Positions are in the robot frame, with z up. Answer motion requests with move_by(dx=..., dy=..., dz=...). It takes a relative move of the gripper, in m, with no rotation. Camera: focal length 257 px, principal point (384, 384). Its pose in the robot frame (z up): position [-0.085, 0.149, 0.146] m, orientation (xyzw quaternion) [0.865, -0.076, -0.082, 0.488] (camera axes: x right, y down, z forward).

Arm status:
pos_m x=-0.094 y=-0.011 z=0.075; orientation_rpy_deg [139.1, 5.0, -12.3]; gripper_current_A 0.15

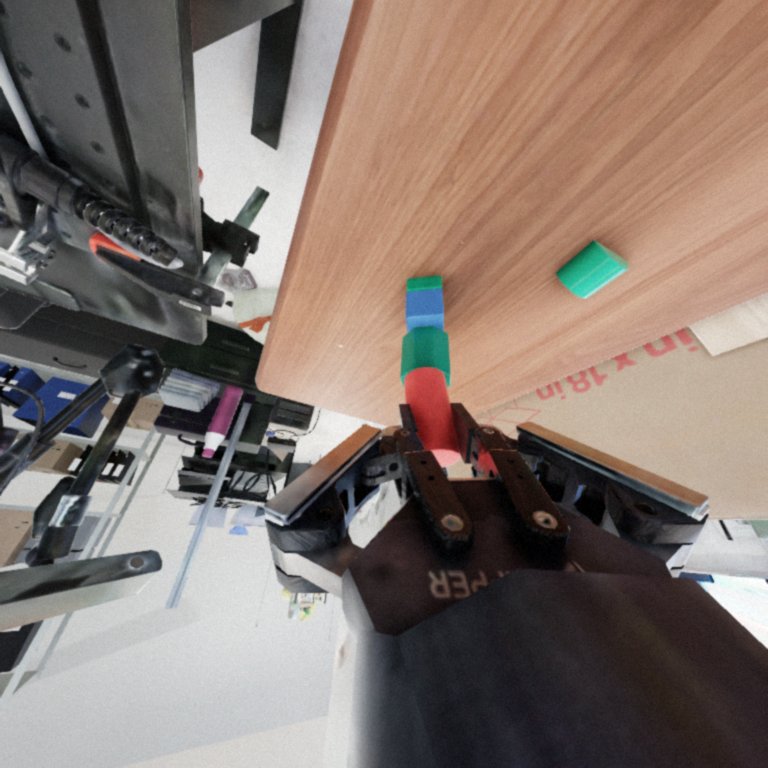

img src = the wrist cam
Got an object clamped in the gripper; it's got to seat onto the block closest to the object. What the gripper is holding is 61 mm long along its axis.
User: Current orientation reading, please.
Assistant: [139.1, 5.0, -12.3]
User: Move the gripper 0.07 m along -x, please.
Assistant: move_by(dx=-0.070, dy=0.000, dz=0.000)
